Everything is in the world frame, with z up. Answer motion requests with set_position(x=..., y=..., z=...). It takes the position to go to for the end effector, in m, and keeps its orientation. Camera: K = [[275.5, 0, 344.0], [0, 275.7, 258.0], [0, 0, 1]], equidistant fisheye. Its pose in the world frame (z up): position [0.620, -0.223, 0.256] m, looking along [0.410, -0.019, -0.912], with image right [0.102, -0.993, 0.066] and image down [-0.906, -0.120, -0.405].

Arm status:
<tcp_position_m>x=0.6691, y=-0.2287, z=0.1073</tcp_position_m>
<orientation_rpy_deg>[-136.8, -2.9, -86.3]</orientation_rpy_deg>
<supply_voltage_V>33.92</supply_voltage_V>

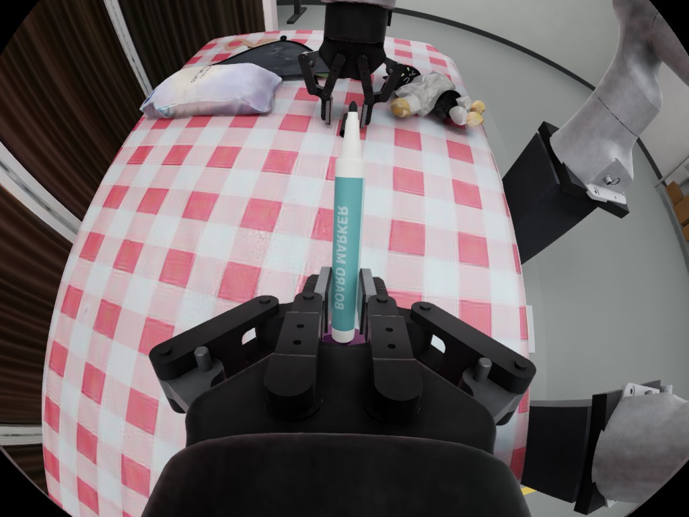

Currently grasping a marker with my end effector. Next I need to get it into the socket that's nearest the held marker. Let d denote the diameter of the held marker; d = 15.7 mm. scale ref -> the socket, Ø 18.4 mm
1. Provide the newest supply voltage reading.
33.92 V
